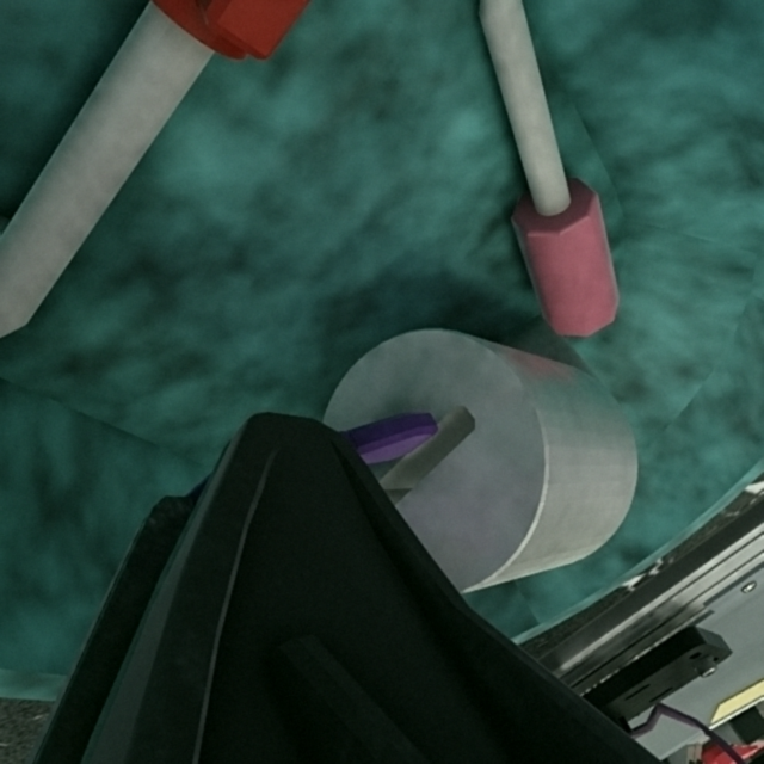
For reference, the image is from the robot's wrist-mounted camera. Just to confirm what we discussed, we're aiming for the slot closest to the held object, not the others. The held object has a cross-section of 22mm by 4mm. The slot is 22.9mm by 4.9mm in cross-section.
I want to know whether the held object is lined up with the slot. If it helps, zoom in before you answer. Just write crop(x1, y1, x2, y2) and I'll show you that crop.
crop(270, 360, 520, 610)
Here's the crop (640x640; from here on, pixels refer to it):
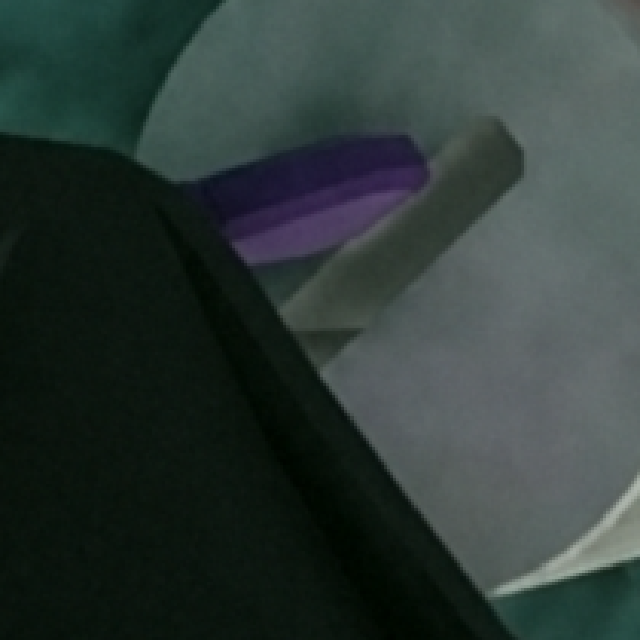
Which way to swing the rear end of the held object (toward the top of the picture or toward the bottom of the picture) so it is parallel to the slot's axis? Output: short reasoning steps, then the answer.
Leading end at [299, 246]
10 mm back along its center line: [205, 262]
If it were straight, that would be at [205, 244]
The difference has a component of 17.9 px toward the bottom of the picture
At about 17.44 px/mm, that's 17.9 / 17.44 = 1.0 mm
Its rear end leans asin(1.0 / 10) = 6° that way, so its leading end points toward the top of the picture
Answer: up
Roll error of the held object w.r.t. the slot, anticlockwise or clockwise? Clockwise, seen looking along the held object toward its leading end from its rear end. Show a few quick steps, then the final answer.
Across its leading end, its midline runs from [284, 219] to [315, 274]
Matched to the slot, that would run from [281, 222] to [318, 272]
So it's rolled about 8° clockwise
Answer: clockwise
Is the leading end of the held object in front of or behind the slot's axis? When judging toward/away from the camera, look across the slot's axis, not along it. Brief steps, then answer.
Leading end at [299, 246], slot at [385, 257]
Gap along the axis ≈ 3.4 mm
Pushed straight in, it lands at [329, 247]
Its miss has a component of 56.1 px away from the viewer
Scale that way ≈ 13.6 px/mm
Offset = 56.1 / 13.6 = 4.1 mm
Answer: behind
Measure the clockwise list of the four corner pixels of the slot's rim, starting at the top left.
[247, 341], [488, 104], [535, 165], [287, 402]
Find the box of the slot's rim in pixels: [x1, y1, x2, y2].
[247, 104, 535, 402]
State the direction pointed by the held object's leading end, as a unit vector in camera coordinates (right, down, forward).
[0.55, -0.01, 0.83]
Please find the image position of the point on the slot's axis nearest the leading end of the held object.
[356, 256]
